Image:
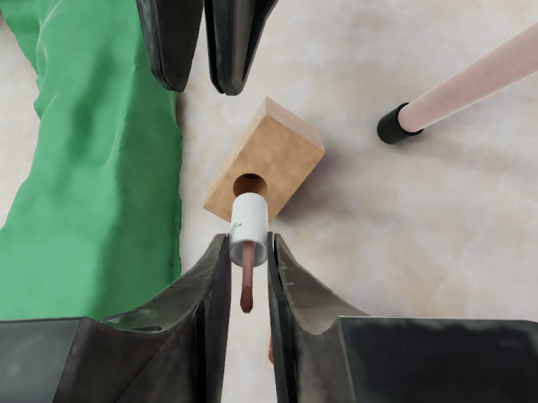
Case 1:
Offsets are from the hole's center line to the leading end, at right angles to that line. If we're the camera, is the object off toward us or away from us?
toward us
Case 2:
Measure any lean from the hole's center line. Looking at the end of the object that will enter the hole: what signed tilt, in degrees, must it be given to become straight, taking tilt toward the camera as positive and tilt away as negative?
-5.7°
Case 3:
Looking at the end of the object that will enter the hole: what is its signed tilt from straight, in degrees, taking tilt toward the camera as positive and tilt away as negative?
5.7°
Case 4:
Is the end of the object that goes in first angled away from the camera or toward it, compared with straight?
toward
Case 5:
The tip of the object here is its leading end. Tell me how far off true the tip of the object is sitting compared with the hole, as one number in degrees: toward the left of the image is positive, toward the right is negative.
1.8°
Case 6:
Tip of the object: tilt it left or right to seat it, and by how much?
Right by 1.8°
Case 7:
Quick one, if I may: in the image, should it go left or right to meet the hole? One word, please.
left
